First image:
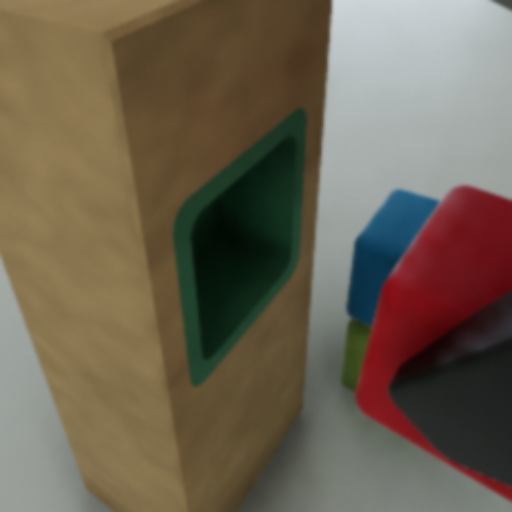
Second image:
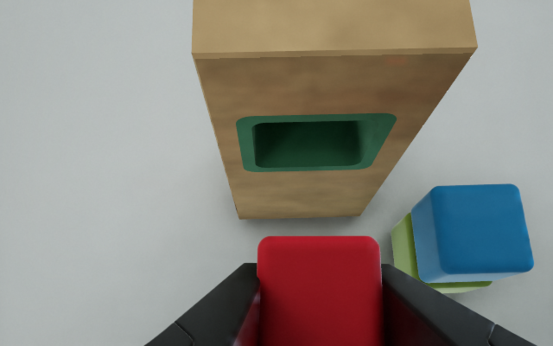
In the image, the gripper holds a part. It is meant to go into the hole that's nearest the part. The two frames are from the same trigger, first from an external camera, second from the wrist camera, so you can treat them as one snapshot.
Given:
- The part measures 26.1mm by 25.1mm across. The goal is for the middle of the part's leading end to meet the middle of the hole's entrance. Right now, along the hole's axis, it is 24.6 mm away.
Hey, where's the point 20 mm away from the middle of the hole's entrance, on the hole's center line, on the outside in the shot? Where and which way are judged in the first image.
[367, 294]
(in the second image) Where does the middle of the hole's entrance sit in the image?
[311, 146]
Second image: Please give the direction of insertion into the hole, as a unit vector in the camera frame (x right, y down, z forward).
[-0.03, -0.95, 0.32]
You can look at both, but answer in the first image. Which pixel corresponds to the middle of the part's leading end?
[399, 292]
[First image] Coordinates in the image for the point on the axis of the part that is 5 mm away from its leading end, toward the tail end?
[435, 309]
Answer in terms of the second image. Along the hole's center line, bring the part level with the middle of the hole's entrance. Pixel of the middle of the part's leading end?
[310, 141]
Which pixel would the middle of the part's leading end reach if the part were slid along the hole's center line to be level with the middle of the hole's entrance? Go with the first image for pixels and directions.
[248, 232]
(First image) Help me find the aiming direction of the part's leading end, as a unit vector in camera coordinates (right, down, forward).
[-0.81, -0.37, 0.46]
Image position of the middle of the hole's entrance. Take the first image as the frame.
[250, 247]
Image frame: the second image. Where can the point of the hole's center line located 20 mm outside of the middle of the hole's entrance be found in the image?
[315, 225]
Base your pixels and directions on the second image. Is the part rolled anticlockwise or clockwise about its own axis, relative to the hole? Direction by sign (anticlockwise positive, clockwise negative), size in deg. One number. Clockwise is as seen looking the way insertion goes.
1.9
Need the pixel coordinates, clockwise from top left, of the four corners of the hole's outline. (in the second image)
[251, 123], [381, 120], [359, 165], [255, 168]
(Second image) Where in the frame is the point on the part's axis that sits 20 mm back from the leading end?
[317, 335]
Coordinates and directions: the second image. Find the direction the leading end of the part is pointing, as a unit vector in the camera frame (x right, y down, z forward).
[0.00, -0.96, 0.26]
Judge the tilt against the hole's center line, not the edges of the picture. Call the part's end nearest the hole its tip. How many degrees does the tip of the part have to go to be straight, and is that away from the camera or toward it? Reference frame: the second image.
3.4°, away from the camera
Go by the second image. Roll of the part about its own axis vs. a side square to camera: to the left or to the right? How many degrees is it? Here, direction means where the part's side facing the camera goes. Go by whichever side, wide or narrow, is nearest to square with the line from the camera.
right, 3.0°
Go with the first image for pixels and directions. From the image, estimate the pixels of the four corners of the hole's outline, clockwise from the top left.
[189, 220], [296, 128], [291, 264], [203, 367]
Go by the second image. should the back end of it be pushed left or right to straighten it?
right
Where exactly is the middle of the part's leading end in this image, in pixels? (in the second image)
[315, 242]
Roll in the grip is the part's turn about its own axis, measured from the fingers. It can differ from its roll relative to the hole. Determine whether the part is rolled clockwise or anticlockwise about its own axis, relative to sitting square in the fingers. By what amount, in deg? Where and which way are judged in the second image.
anticlockwise, 2.3°
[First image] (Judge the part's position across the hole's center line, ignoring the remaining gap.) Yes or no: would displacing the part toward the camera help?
No
